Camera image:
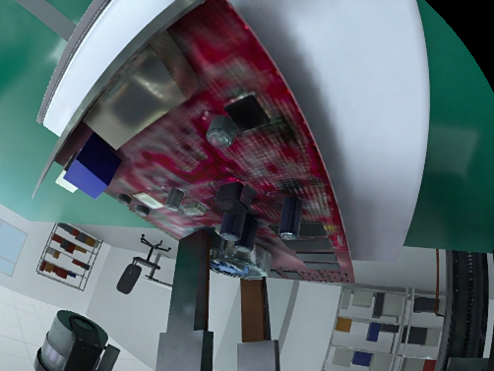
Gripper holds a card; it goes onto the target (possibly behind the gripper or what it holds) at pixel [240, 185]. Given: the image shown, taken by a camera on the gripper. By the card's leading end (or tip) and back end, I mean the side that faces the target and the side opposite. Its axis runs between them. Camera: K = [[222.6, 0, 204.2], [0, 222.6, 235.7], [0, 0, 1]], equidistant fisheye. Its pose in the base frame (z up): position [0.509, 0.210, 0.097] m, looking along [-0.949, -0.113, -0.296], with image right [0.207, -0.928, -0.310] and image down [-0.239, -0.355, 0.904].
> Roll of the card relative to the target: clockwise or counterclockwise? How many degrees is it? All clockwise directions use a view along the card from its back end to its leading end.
3° counterclockwise
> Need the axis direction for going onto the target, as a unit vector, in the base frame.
[0.00, 0.00, -1.00]
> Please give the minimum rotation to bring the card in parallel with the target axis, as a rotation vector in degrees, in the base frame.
[-2, -1, 0]
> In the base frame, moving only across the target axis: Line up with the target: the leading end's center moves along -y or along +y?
+y
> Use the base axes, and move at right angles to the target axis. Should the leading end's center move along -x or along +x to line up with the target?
+x
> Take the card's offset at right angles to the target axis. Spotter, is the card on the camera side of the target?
No
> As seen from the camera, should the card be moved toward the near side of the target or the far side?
near
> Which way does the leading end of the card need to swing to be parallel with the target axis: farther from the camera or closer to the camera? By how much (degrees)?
1° closer
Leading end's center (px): (232, 228)
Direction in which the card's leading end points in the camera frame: [0.27, -0.91, 0.31]
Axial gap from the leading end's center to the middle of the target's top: 13.6 mm
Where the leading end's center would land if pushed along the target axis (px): (239, 203)
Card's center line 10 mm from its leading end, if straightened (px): (226, 248)
